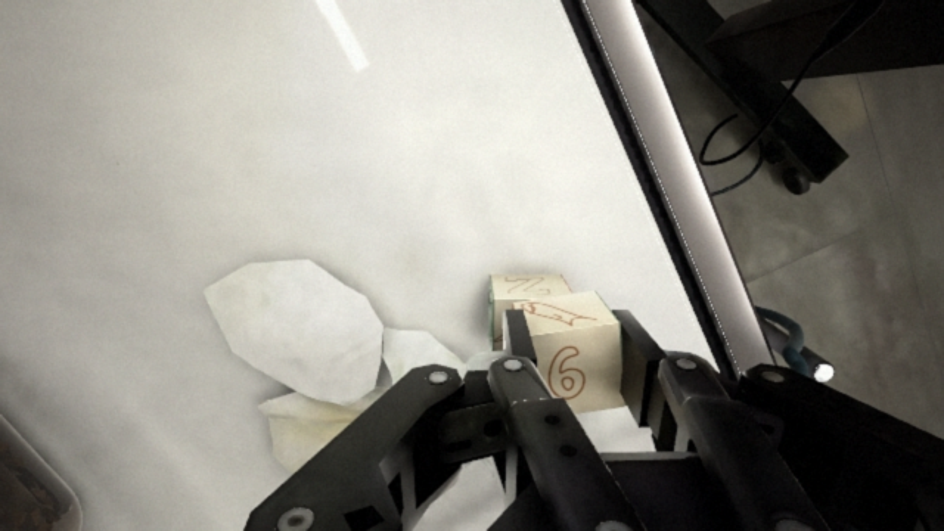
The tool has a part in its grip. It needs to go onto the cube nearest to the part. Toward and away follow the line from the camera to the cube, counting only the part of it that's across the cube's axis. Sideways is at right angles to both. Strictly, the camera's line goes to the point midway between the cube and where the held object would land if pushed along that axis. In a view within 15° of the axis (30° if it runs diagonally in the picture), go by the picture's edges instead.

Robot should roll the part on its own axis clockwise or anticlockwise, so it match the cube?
clockwise
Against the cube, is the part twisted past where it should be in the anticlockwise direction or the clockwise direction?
anticlockwise
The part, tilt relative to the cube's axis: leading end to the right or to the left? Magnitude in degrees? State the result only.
0°
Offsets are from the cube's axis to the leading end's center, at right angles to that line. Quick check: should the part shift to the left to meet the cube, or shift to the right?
It should shift to the left.
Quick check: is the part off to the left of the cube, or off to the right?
It's off to the right.
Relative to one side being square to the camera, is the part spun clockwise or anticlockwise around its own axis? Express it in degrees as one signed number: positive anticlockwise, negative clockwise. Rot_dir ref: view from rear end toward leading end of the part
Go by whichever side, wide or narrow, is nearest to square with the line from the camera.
-15
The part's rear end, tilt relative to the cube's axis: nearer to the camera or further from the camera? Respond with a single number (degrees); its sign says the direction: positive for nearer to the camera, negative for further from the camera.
0
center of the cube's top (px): (533, 335)
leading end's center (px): (557, 333)
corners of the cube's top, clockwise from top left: (492, 298), (576, 298), (572, 371), (491, 371)
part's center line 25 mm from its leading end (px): (571, 366)
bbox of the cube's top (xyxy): [491, 298, 576, 371]
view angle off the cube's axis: 26°
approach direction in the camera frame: [-0.01, -0.29, 0.96]
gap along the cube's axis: 1.7 mm
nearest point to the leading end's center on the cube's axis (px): (533, 337)
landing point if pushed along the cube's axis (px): (556, 331)
